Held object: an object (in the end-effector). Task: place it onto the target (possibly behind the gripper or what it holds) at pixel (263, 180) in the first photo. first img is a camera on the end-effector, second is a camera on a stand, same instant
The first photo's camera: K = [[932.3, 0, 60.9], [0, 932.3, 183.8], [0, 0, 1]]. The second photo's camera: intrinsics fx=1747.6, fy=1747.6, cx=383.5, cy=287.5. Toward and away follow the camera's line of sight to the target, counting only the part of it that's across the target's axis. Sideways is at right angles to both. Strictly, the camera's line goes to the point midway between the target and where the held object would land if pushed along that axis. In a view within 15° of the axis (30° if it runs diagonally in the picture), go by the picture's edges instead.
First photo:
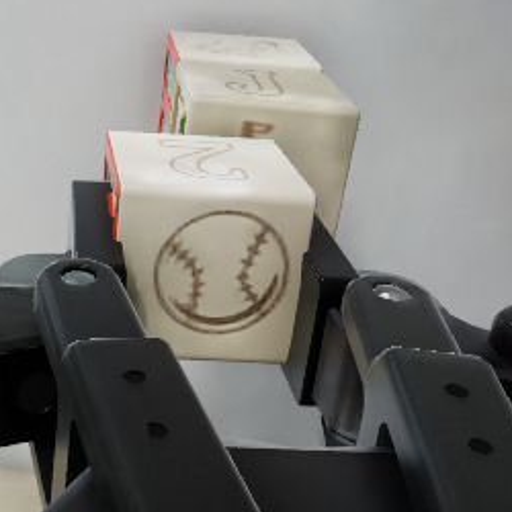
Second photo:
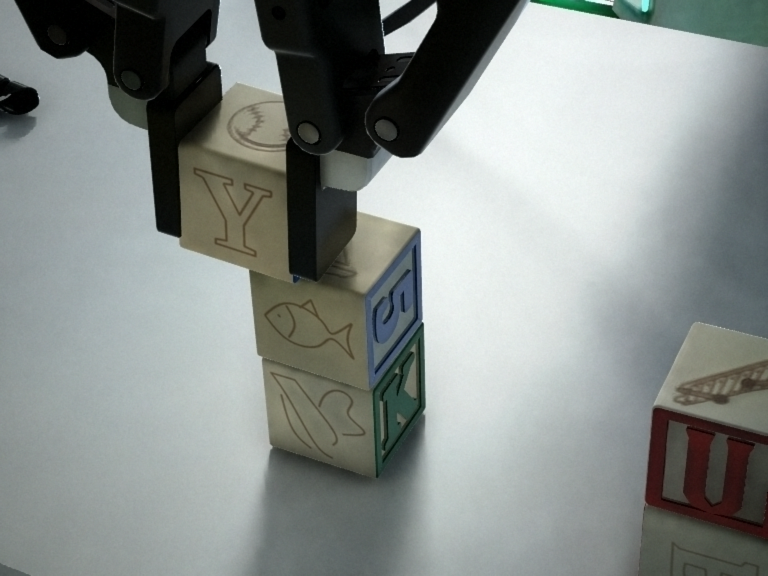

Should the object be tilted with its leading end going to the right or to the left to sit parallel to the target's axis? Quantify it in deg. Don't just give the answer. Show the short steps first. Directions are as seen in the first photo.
Leading end at (181, 210)
30 mm back along its center line: (208, 280)
If it were straight, that would be at (198, 282)
The difference has a component of 10.3 px to the right
At about 6.46 px/mm, that's 10.3 / 6.46 = 1.6 mm
Its back end leans asin(1.6 / 30) = 3° that way, so its leading end points to the left
Final answer: right, 3°

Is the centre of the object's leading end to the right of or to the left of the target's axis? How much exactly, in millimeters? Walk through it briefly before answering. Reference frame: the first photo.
Leading end at (181, 210), target at (263, 180)
Gap along the axis ≈ 2.5 mm
Pushed straight on, it lands at (180, 205)
Its miss has a component of 86.8 px to the left
Scale that way ≈ 5.42 px/mm
Offset = 86.8 / 5.42 = 16.0 mm
Final answer: left, 16.0 mm
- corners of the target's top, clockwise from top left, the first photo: (190, 95), (363, 110), (332, 260), (169, 245)
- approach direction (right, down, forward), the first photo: [0.03, -0.35, 0.94]
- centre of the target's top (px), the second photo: (335, 243)
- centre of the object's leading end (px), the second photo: (266, 234)
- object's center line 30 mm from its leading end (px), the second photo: (264, 126)
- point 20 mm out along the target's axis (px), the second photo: (331, 173)
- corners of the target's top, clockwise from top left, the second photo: (308, 194), (422, 225), (364, 296), (245, 261)
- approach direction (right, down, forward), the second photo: [0.03, 0.79, 0.62]
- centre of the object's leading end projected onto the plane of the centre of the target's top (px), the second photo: (267, 242)
